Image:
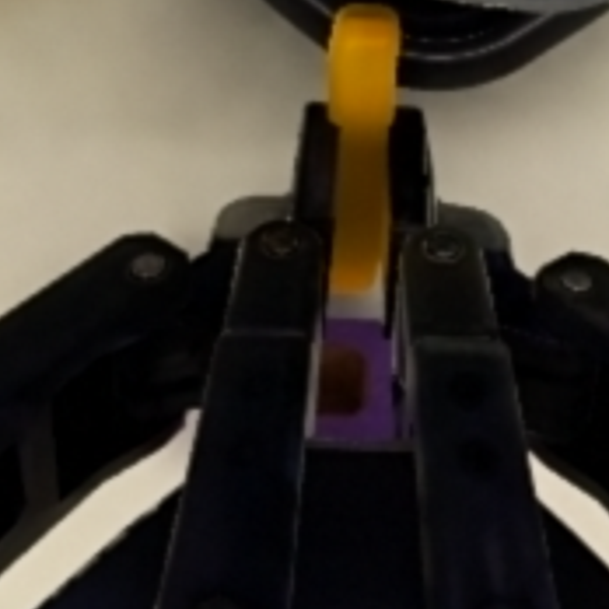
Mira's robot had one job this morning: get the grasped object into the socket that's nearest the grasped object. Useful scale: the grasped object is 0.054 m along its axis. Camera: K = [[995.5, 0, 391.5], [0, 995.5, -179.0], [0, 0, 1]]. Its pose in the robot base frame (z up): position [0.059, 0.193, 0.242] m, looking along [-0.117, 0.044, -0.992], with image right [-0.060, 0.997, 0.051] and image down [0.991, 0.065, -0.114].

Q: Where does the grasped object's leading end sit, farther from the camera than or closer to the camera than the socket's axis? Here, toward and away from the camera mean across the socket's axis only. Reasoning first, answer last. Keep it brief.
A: Leading end at (346, 282), socket at (328, 379)
Gap along the axis ≈ 20.7 mm
Pushed straight in, it lands at (340, 358)
Its miss has a component of 21.5 px farther from the camera
Scale that way ≈ 4.63 px/mm
Offset = 21.5 / 4.63 = 4.6 mm
Final answer: farther

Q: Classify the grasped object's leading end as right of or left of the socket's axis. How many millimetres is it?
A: right, 1.9 mm

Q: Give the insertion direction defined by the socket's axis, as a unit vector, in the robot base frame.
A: [0.87, 0.00, -0.50]

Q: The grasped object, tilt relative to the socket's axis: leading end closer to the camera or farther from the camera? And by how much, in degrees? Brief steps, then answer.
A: Leading end at (346, 282)
50 mm back along its center line: (366, 30)
If it were straight, that would be at (363, 65)
The difference has a component of 42.6 px farther from the camera
At about 3.46 px/mm, that's 42.6 / 3.46 = 12.3 mm
Its rear end leans asin(12.3 / 50) = 14° that way, so its leading end points closer to the camera
Final answer: closer, 14°

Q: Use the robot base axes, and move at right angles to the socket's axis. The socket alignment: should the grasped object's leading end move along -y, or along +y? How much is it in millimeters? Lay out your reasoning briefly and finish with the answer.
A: Move right ≈ -1.9 mm, along [0.02, 1.00, 0.03]
Move farther from the camera ≈ -4.6 mm, along [-0.50, 0.03, -0.86]
y: -1.9 × 1.0 + -4.6 × 0.03 = -2.0 mm
Final answer: -y, 2.0 mm

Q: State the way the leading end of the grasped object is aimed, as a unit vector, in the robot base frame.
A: [0.96, -0.01, -0.27]

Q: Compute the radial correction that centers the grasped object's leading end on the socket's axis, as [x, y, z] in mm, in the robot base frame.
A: [2.3, -2.1, 4.0]

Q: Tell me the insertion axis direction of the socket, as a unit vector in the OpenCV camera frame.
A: [-0.08, 0.91, 0.40]

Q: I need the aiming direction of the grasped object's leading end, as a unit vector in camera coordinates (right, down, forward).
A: [-0.08, 0.98, 0.16]

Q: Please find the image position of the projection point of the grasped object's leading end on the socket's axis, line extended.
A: (334, 301)

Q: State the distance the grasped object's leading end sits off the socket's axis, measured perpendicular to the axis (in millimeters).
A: 5.0 mm
